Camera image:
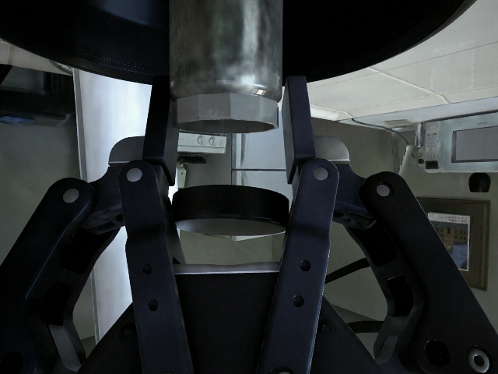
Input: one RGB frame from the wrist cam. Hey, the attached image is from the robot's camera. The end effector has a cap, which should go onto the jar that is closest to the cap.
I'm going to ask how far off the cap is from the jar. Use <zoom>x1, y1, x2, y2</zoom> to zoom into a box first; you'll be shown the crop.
<zoom>110, 70, 340, 300</zoom>
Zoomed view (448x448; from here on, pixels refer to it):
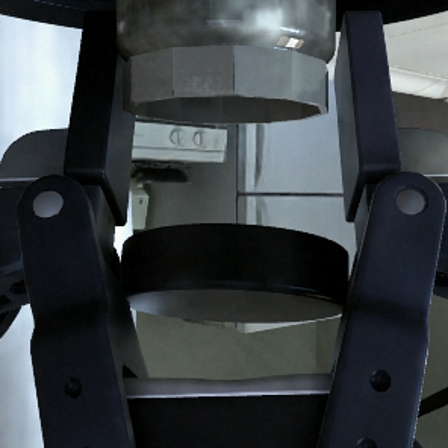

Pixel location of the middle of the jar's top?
x=227, y=112

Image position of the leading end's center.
x=236, y=253

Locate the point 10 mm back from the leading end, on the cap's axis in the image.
x=234, y=303

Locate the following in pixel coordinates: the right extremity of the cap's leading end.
x=347, y=258

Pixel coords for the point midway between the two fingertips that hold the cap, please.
x=235, y=36

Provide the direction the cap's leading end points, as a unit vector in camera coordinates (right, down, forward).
[0.03, -0.96, 0.27]

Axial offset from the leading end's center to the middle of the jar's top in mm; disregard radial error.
27 mm

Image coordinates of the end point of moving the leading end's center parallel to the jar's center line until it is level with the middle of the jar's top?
x=236, y=116

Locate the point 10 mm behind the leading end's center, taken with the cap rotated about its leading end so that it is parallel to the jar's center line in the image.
x=236, y=303

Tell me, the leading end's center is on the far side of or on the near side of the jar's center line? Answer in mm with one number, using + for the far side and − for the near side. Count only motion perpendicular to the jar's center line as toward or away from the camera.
+5

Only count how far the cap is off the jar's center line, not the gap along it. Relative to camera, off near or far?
Far

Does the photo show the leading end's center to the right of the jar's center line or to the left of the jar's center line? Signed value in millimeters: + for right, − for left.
+2

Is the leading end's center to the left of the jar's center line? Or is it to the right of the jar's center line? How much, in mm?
2 mm right

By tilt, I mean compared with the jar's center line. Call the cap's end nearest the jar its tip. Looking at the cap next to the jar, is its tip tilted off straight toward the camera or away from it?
Its tip is tilted off away from the camera.

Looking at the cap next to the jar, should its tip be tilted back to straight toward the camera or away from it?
Its tip should be tilted back toward the camera.

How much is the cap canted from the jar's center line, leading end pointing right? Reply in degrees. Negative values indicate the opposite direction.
+3
